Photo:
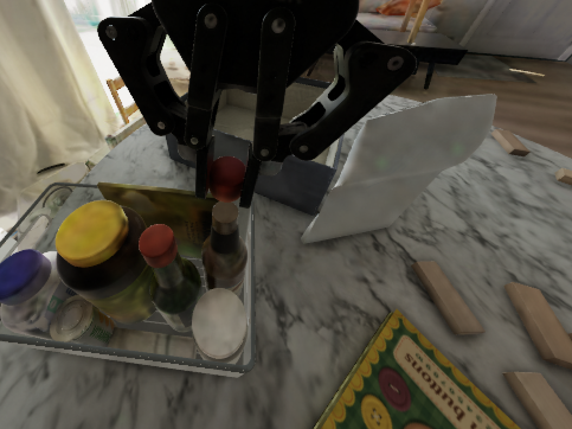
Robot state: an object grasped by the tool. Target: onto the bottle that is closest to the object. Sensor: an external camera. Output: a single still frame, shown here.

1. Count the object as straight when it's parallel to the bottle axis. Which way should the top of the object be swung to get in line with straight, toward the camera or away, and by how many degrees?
Away from the camera, 7°
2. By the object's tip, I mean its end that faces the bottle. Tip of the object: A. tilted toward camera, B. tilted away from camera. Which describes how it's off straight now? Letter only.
B
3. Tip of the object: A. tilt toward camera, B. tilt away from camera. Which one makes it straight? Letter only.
A
